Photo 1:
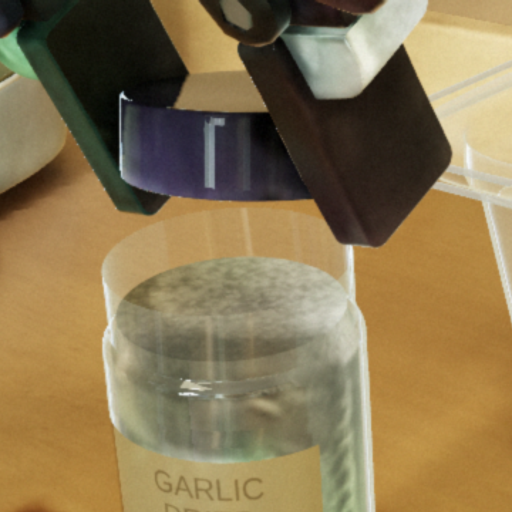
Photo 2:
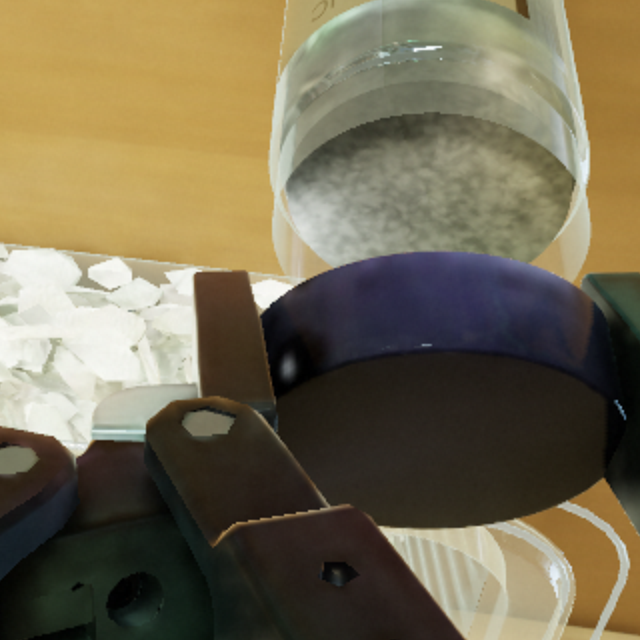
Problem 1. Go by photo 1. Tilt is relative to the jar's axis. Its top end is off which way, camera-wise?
Away from the camera.
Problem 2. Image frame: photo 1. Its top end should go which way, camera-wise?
Toward the camera.
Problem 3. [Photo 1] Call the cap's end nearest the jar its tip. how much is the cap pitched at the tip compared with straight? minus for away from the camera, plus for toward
+11°
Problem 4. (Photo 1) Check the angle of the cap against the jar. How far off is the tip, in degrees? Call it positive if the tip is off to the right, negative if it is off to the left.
-4°
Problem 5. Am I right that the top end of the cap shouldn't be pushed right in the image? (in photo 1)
Yes
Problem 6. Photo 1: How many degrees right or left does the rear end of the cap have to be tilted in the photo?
4° left.
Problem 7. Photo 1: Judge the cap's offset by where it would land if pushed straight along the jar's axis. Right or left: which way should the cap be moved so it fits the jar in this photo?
left
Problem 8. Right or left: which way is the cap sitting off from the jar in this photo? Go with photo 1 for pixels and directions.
right
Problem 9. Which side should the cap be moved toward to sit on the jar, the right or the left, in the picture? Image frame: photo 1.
left
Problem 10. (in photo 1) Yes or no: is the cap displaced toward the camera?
No
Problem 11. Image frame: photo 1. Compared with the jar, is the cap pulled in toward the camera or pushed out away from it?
Pushed out
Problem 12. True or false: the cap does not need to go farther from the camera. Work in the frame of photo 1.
True
